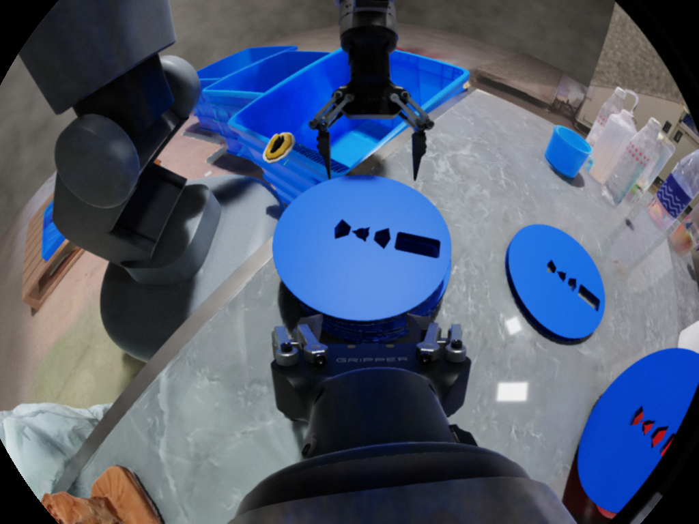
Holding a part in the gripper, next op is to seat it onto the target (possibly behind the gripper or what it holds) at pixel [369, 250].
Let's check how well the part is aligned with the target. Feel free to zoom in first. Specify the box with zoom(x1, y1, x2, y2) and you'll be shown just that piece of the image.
zoom(250, 70, 560, 380)
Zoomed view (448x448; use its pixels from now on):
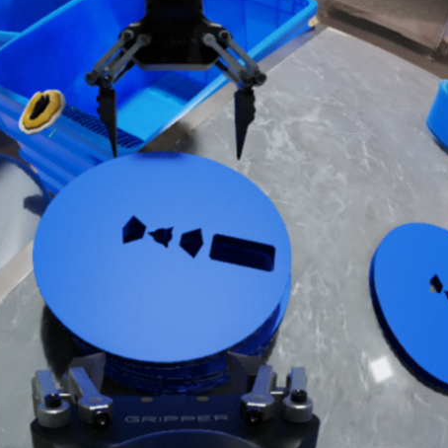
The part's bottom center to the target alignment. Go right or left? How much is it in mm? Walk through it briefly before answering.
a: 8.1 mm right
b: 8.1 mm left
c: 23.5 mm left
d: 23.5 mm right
Bottom at (162, 246), target at (173, 260)
Gap along the axis ≈ 17.1 mm
Pushed straight on, it lands at (162, 260)
Its miss has a component of 11.0 px left
Scale that way ≈ 1.36 px/mm
Offset = 11.0 / 1.36 = 8.1 mm
So: a
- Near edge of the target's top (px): (169, 378)
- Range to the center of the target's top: 28.6 cm
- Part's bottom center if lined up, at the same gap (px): (173, 246)
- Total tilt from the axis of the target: 1°
